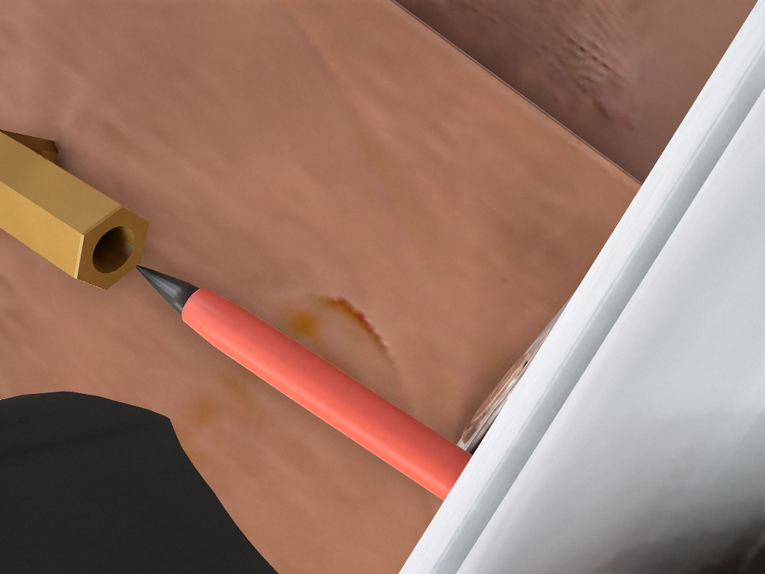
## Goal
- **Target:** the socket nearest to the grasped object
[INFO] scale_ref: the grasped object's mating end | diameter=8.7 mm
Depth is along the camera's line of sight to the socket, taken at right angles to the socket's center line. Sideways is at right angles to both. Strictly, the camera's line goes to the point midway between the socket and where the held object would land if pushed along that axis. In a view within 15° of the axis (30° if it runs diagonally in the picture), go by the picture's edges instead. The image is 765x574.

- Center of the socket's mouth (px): [114, 249]
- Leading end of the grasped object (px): [136, 266]
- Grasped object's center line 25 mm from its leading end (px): [242, 335]
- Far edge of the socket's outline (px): [128, 259]
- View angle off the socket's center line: 51 deg
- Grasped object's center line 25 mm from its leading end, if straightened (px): [234, 329]
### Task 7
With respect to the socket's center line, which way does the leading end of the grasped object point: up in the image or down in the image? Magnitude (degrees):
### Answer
0 deg
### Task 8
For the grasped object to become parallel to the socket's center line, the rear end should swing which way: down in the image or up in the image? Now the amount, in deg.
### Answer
0 deg
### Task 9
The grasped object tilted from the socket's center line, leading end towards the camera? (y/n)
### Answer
Yes
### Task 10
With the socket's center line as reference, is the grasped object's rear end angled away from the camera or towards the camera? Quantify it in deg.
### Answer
10 deg away
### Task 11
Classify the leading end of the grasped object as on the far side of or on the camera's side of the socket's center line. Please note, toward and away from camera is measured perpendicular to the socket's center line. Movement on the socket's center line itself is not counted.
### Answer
Far side
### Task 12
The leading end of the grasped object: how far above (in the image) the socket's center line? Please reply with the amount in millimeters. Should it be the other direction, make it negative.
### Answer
-0.3
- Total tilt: 11 deg
